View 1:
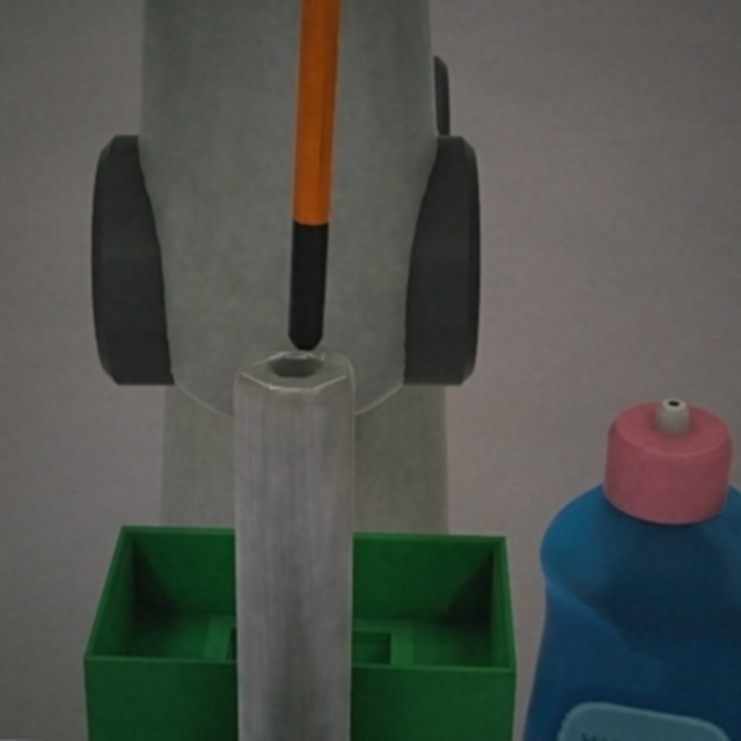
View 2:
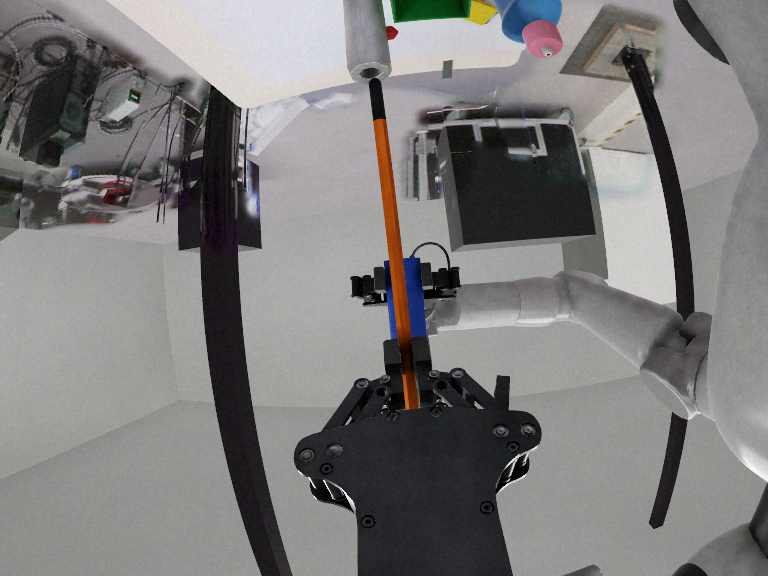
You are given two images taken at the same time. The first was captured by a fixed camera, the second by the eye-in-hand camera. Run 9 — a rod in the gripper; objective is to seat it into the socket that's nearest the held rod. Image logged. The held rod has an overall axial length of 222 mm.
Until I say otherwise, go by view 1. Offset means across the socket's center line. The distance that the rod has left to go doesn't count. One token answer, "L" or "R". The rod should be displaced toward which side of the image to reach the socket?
L
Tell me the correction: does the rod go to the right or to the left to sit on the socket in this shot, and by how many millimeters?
To the left, 2.1 millimeters
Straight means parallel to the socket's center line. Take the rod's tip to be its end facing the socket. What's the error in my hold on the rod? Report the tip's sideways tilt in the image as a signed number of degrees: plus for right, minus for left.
-2°
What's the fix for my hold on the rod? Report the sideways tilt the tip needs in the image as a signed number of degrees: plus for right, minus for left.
2°
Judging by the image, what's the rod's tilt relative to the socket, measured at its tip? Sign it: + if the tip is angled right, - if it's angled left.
-2°
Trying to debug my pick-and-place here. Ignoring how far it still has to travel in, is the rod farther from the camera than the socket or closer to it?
Farther
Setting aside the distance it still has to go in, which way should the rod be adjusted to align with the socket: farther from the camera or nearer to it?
Nearer
